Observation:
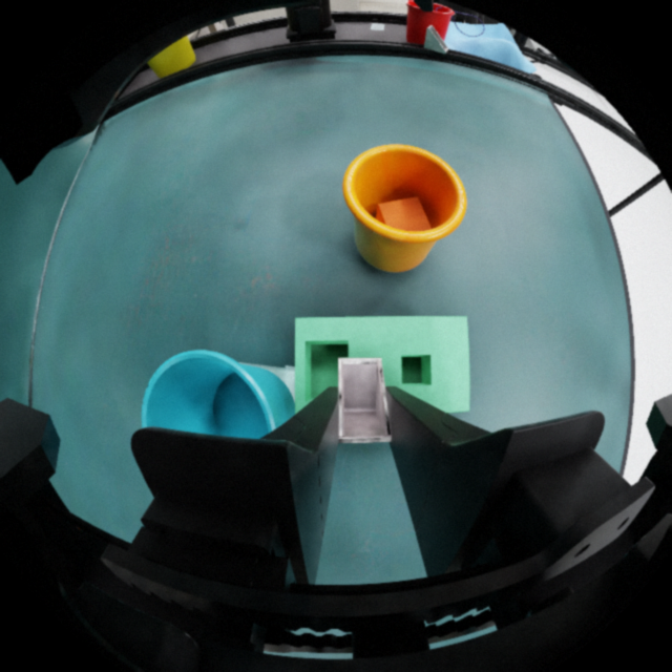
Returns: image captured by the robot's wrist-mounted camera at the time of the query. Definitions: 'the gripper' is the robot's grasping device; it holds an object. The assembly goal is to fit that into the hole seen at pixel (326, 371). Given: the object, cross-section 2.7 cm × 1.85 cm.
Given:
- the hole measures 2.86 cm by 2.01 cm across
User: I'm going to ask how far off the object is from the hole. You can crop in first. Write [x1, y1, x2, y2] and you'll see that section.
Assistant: [290, 310, 460, 480]
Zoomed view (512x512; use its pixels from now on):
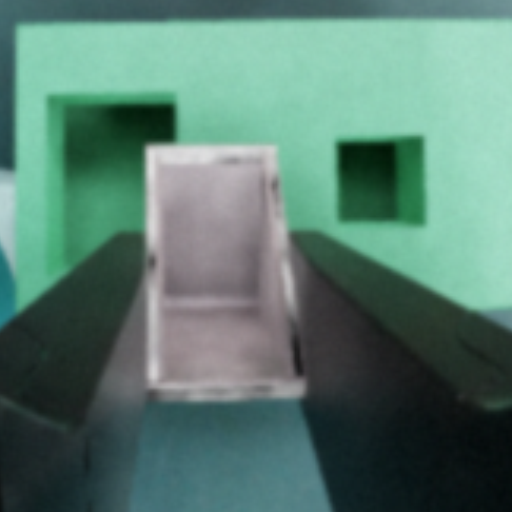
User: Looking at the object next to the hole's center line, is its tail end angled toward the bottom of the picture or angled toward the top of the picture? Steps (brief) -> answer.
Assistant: Leading end at (209, 233)
30 mm back along its center line: (229, 294)
If it were straight, that would be at (215, 251)
The difference has a component of 43.4 px toward the bottom of the picture
At about 8.87 px/mm, that's 43.4 / 8.87 = 4.9 mm
Its tail end leans asin(4.9 / 30) = 9° that way, so its leading end points toward the top of the picture
=> Down
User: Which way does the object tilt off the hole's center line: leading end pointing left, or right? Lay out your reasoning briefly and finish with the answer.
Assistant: Leading end at (209, 233)
30 mm back along its center line: (229, 294)
If it were straight, that would be at (215, 251)
The difference has a component of 14.2 px right
At about 8.99 px/mm, that's 14.2 / 8.99 = 1.6 mm
Its tail end leans asin(1.6 / 30) = 3° that way, so its leading end points left
=> Left
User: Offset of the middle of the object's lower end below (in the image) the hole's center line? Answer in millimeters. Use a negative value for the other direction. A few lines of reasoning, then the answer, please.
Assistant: Leading end at (209, 233), hole at (110, 186)
Gap along the axis ≈ 3.6 mm
Pushed straight in, it lands at (208, 231)
Its miss has a component of 45.4 px toward the bottom of the picture
Scale that way ≈ 6.57 px/mm
Offset = 45.4 / 6.57 = 6.9 mm
=> +6.9
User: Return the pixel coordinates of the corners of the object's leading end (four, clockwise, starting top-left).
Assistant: (145, 143), (272, 141), (269, 318), (146, 321)
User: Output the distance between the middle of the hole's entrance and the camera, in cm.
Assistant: 12.6 cm
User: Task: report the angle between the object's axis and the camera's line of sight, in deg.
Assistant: 14
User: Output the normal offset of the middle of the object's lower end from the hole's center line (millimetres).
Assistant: 16.4
